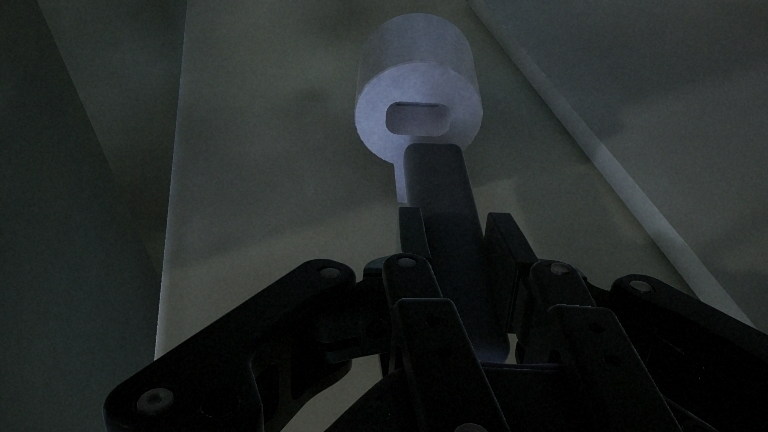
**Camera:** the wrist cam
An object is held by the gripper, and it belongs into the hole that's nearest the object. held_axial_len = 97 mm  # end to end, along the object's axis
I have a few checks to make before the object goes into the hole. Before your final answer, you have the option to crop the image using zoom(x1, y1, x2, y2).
zoom(220, 60, 520, 360)
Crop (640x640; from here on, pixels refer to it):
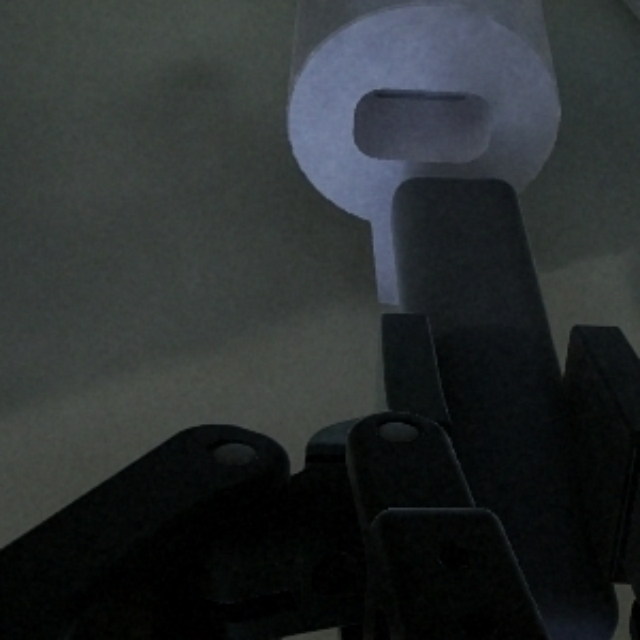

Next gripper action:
Swing the object's rear end 4 degrees left, pivoting on its leading end. Move the object 4.7 mm left and 11.0 mm to the near side. Then slide it straight in.
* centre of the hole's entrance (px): (422, 127)
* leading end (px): (451, 195)
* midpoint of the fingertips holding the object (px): (495, 381)
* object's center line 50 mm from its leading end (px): (485, 388)
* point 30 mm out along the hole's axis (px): (427, 231)

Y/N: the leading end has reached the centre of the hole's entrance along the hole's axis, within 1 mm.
no
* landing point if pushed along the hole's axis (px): (449, 171)
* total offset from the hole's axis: 12.0 mm
